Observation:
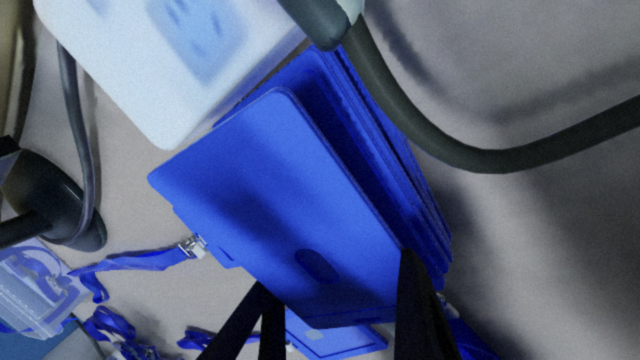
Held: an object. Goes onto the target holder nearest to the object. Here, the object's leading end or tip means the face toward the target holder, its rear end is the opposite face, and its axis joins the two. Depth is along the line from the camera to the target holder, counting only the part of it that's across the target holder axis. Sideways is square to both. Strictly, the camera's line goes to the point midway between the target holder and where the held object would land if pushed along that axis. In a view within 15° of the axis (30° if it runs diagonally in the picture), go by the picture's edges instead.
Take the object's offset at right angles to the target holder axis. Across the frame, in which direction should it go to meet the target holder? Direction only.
left
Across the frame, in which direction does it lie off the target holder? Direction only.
right
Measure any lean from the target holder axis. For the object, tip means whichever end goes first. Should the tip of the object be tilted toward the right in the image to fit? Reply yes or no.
yes
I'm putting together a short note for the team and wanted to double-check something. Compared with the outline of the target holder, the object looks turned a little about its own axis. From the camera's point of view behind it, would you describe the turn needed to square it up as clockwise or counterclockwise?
Counterclockwise
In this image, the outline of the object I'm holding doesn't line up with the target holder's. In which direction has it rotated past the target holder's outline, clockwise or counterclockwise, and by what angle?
Clockwise, 3°.
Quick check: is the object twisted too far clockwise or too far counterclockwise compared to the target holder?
clockwise
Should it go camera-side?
No.
